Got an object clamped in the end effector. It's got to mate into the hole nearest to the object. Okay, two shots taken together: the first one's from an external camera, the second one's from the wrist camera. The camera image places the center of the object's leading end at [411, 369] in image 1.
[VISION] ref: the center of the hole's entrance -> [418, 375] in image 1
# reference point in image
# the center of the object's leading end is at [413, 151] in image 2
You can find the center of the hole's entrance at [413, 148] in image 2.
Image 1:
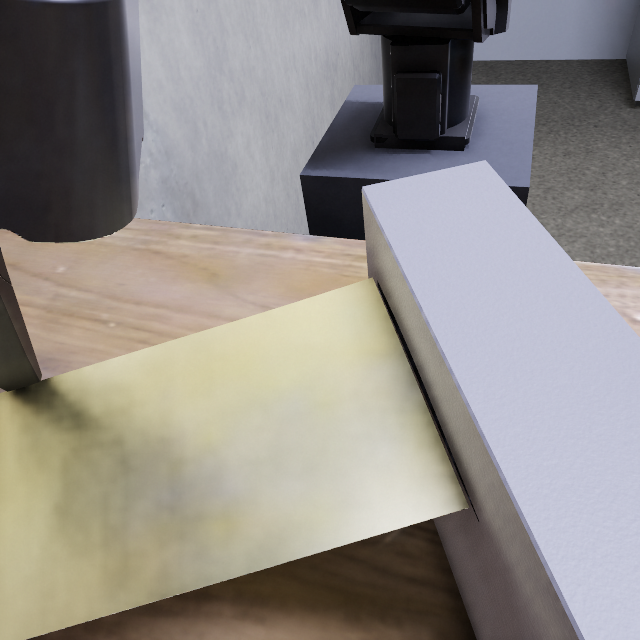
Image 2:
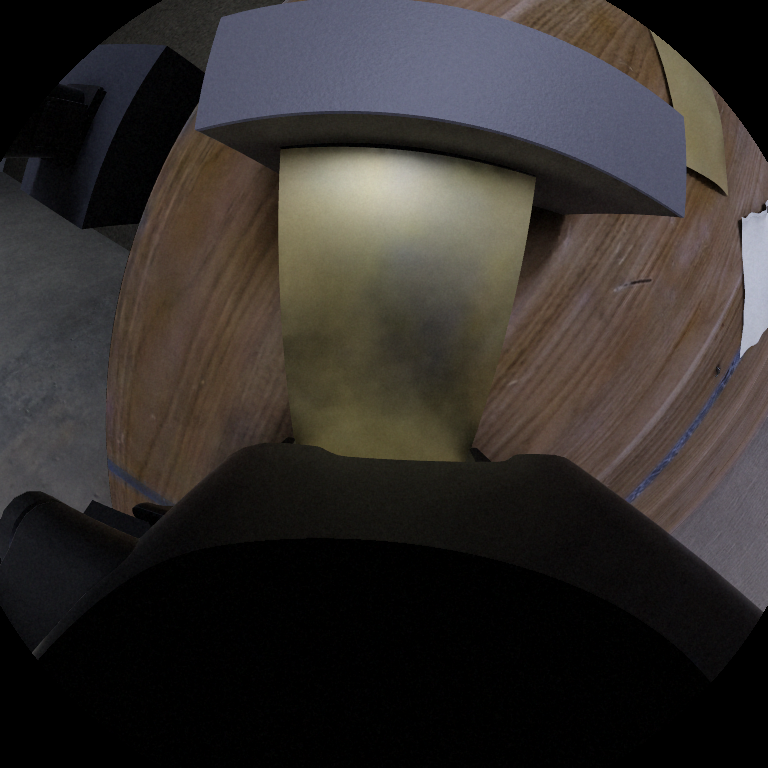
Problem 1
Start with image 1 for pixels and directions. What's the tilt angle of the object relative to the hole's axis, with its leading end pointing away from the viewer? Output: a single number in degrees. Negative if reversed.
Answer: -4

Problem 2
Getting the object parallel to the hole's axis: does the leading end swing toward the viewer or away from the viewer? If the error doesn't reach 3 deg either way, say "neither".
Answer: Away

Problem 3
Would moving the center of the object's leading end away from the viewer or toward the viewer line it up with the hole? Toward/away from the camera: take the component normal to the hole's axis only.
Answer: Away

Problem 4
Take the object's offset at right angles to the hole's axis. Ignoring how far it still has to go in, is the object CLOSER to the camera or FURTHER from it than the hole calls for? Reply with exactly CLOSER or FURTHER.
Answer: CLOSER
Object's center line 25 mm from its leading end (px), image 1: [324, 396]
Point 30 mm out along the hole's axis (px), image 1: [312, 400]
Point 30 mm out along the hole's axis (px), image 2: [405, 238]
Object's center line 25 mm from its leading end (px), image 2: [406, 227]
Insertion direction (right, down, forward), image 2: [0.08, -0.89, -0.45]
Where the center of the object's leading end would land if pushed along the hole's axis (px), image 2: [413, 145]
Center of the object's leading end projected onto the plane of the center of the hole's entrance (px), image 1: [418, 368]

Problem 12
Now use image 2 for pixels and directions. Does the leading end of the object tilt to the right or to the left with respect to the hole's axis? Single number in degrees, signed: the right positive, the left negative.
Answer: 0
